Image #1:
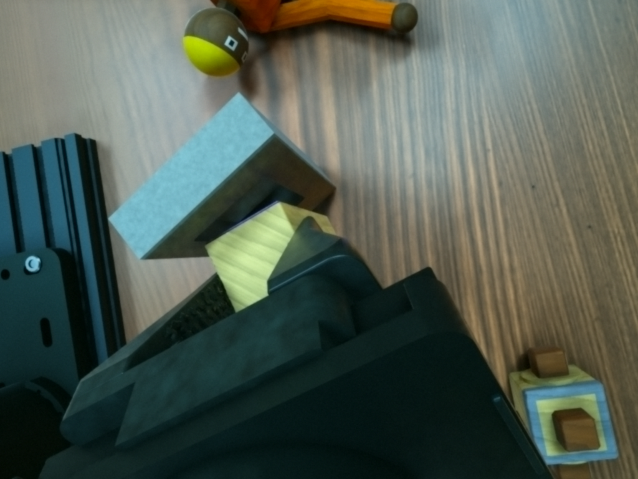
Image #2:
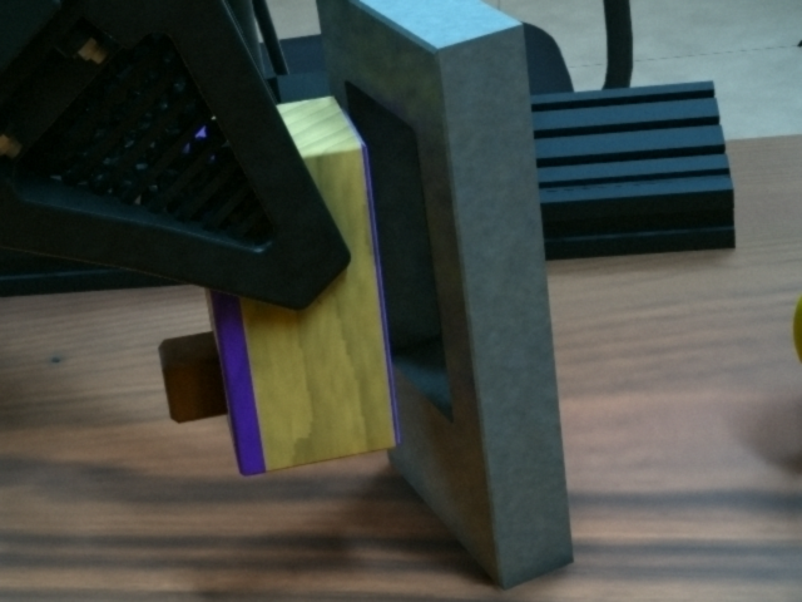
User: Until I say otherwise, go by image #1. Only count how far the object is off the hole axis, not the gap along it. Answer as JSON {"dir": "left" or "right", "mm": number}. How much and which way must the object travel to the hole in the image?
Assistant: {"dir": "left", "mm": 1.9}

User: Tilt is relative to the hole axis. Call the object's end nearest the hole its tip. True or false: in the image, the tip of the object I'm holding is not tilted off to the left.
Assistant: True

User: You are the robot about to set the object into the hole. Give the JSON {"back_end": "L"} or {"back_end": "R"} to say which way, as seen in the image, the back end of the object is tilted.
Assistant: {"back_end": "L"}
